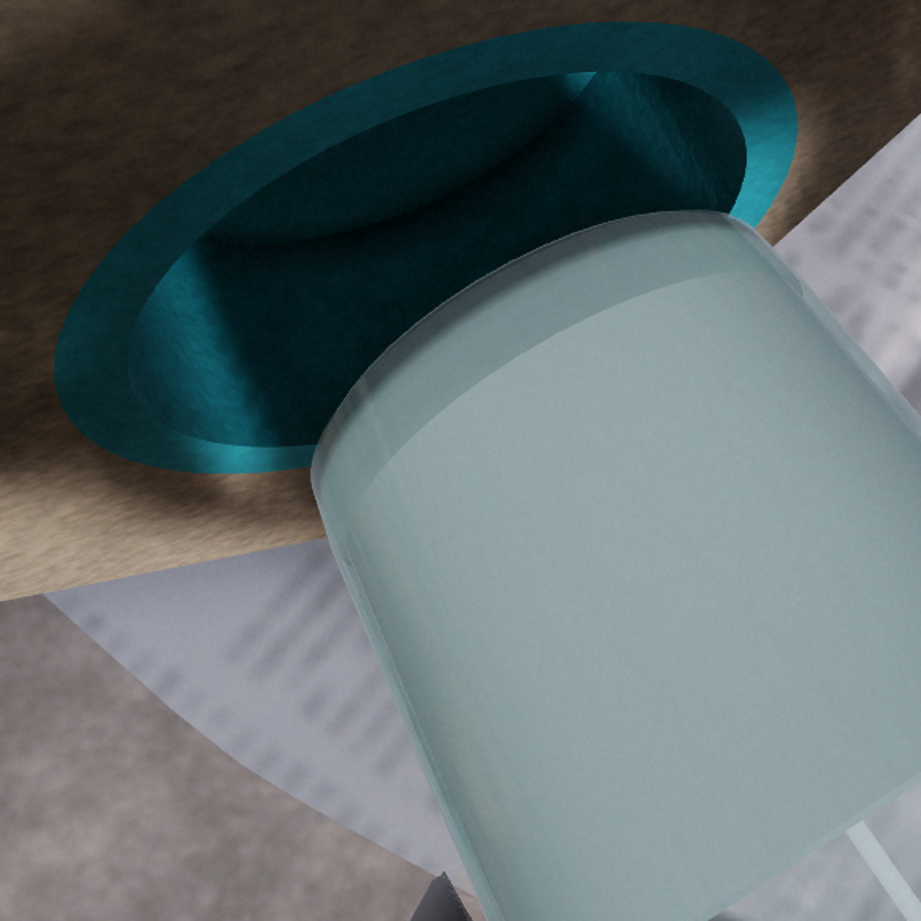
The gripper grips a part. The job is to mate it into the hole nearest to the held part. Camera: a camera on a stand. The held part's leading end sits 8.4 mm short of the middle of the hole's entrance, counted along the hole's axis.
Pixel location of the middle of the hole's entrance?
(462, 286)

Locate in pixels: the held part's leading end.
(545, 369)

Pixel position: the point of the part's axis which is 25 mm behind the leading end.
(666, 567)

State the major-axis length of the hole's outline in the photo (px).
662

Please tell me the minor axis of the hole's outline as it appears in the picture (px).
294

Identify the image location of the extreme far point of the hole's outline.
(514, 385)

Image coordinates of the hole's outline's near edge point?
(377, 124)

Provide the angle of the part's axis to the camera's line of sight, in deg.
67

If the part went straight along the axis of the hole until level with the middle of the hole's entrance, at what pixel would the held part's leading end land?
(512, 302)

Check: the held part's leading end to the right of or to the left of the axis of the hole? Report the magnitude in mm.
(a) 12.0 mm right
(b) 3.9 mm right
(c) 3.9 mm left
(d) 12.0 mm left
b

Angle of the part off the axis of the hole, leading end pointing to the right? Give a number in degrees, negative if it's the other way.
-5

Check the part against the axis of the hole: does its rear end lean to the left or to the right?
Right

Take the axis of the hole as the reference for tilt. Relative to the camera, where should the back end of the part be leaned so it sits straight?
Away from the camera

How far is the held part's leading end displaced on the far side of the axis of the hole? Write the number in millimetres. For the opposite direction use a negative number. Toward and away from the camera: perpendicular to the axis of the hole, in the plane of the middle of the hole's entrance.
8.8

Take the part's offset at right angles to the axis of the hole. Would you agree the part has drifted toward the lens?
No
